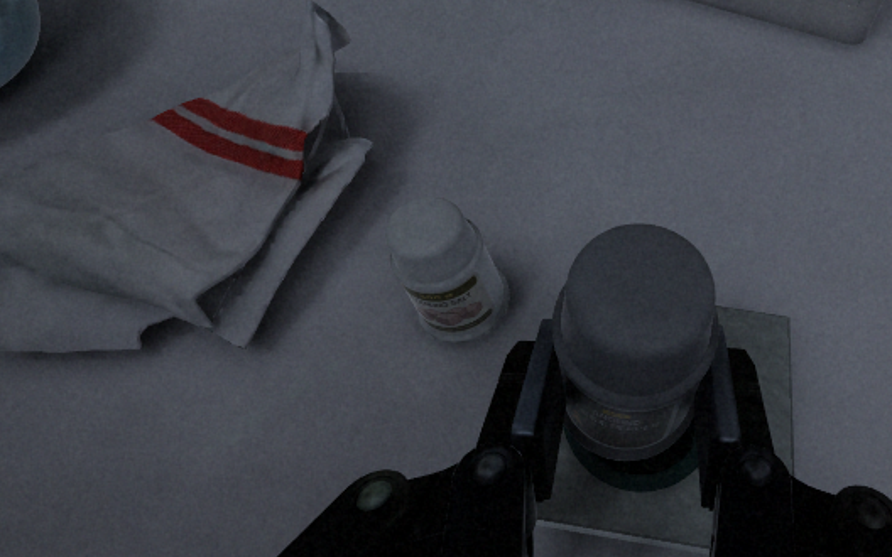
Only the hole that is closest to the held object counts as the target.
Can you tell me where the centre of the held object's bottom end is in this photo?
x=627, y=381

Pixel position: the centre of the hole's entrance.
x=640, y=402

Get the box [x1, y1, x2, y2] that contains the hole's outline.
[575, 339, 705, 474]

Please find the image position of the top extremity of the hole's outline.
x=640, y=339

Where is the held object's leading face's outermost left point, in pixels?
x=553, y=380

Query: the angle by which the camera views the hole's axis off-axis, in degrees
15°

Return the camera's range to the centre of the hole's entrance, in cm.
19.8 cm

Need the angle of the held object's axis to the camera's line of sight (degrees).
16°

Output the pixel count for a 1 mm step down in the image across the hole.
2.8

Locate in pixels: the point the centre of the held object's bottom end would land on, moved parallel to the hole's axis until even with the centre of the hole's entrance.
x=623, y=410

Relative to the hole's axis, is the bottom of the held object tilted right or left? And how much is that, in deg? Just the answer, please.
0°
